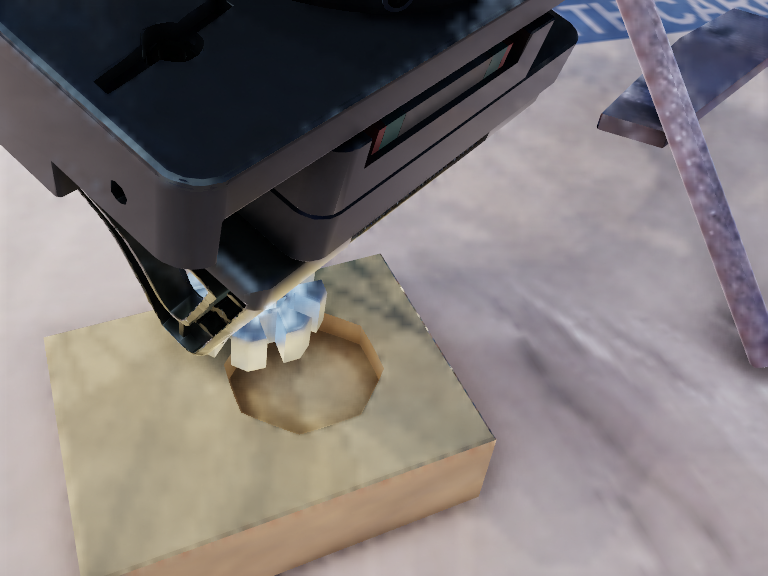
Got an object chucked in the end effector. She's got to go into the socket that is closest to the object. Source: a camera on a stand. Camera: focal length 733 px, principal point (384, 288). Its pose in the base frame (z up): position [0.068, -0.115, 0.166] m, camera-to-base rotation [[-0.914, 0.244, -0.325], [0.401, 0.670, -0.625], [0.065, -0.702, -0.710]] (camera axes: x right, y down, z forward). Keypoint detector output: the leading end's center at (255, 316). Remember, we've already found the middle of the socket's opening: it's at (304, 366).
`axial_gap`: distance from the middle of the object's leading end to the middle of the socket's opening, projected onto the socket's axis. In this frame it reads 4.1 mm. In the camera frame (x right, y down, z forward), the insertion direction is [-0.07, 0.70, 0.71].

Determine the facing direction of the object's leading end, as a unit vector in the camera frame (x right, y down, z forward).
[-0.15, 0.65, 0.75]
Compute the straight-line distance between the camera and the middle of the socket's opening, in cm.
17.6 cm
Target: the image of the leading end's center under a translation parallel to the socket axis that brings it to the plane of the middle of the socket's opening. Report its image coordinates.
(256, 327)
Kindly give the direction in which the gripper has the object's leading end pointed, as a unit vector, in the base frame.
[0.06, -0.10, -0.99]
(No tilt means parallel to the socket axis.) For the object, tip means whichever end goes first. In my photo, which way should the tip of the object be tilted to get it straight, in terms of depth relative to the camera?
Toward the camera
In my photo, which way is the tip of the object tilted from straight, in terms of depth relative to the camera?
Away from the camera
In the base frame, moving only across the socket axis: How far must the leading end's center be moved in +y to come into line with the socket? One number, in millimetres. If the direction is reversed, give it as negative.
15.7
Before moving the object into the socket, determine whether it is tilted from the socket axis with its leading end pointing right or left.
left
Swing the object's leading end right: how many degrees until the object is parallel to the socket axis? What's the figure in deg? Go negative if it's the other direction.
5
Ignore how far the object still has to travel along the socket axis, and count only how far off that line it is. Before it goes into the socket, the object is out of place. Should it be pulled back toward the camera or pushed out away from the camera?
Pulled back
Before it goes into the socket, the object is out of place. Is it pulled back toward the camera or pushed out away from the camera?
Pushed out
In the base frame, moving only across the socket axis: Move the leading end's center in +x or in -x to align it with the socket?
-x
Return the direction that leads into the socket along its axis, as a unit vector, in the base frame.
[0.00, 0.00, -1.00]
